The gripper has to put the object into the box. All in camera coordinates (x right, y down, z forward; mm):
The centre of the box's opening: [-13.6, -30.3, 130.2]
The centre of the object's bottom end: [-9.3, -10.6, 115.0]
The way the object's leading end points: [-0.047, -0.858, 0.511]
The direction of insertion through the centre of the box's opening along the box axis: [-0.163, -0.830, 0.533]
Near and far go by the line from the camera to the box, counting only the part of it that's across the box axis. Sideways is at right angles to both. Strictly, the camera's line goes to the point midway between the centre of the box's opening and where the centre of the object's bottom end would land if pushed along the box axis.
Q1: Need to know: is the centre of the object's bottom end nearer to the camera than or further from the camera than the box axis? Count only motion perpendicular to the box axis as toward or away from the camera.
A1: nearer
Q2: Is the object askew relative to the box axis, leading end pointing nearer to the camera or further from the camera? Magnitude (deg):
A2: nearer, 2°
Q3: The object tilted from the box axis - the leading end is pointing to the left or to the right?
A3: right
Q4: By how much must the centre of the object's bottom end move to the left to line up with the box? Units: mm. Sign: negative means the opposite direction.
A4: 0.3
